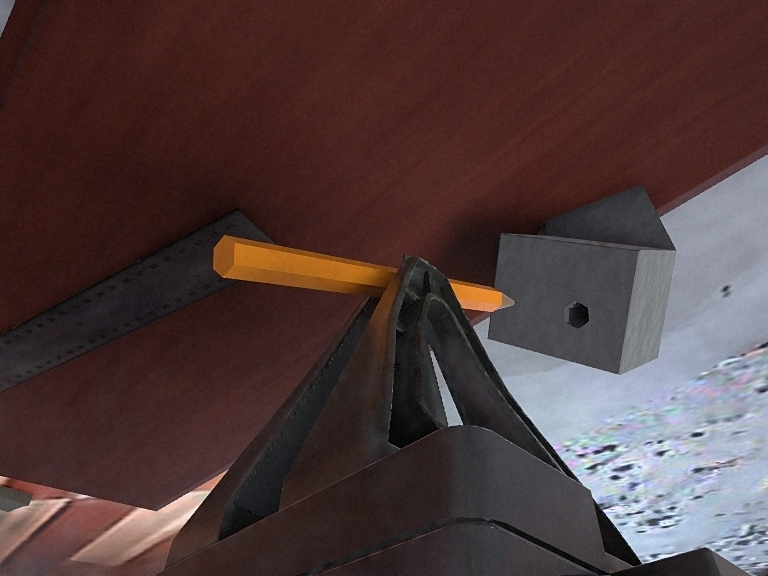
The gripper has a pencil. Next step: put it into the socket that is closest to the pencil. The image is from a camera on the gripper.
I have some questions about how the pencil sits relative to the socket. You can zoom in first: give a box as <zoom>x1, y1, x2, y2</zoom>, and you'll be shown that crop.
<zoom>420, 190, 590, 360</zoom>
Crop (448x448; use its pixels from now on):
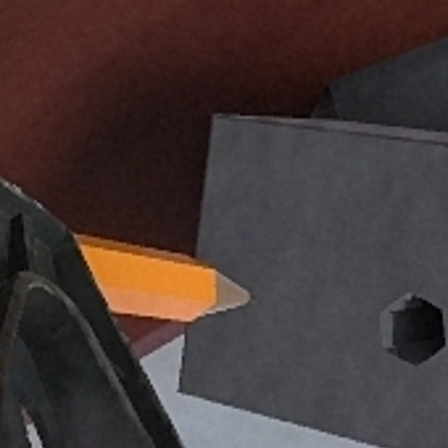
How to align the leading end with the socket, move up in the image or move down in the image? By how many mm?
down, 7.2 mm
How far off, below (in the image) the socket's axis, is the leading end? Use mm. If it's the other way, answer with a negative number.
-7.2
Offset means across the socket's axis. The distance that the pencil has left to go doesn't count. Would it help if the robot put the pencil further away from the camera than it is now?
No
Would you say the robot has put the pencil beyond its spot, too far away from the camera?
Yes
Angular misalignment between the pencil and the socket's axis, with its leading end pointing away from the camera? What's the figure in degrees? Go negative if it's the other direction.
+2.8
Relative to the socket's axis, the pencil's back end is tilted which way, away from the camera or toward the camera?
toward
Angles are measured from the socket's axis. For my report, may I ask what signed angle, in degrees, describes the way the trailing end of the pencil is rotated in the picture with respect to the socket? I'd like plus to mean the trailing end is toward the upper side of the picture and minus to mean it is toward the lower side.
+8.0°
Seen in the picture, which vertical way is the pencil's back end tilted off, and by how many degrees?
Up, 8.0°
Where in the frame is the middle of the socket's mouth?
(412, 329)
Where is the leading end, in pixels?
(258, 299)
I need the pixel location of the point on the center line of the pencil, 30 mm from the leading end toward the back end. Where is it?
(129, 278)
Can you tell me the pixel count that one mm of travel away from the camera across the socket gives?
7.0
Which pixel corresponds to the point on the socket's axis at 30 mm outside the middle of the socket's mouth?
(309, 349)
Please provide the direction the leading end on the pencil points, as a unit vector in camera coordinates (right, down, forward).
[0.66, 0.10, 0.75]
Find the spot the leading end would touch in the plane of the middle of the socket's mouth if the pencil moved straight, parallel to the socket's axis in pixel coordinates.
(359, 285)
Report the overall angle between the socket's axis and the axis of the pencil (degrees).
8.5 deg
